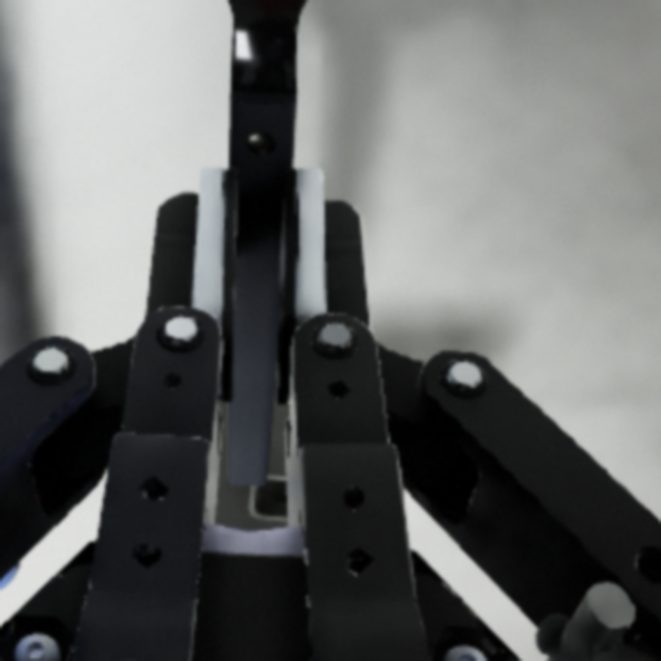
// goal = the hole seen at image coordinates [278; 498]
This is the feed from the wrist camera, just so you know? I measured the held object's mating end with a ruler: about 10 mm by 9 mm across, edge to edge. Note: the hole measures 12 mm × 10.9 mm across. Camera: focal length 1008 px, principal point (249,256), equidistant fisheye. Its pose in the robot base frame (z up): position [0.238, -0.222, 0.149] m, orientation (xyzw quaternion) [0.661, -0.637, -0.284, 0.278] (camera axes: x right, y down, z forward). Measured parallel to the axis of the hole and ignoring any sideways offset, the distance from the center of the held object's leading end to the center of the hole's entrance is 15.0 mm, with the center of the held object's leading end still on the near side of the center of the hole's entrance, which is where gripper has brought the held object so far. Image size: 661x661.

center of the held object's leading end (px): (247,472)
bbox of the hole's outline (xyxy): [253, 478, 302, 518]
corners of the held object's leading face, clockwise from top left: (229,456), (268,459), (266,488), (226,485)
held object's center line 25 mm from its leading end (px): (250,409)
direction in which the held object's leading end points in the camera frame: [-0.03, 0.73, 0.68]
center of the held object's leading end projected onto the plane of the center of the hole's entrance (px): (246,502)
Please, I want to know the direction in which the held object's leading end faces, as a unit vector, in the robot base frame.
[-1.00, 0.00, 0.07]
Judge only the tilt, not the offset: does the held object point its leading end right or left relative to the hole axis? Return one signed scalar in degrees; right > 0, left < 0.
0.4
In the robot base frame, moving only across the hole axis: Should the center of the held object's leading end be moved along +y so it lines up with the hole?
no
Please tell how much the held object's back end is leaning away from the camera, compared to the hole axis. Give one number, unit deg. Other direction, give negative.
4.1
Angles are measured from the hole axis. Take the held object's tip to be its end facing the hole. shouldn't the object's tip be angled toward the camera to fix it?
no
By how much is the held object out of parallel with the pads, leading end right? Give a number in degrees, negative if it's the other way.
-0.1
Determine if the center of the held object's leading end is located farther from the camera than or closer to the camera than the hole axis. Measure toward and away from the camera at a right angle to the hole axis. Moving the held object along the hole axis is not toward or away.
closer
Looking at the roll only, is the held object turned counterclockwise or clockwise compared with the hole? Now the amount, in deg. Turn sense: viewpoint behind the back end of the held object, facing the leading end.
0.7 degrees counterclockwise
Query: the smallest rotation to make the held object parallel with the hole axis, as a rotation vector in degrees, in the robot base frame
[0, -4, 0]
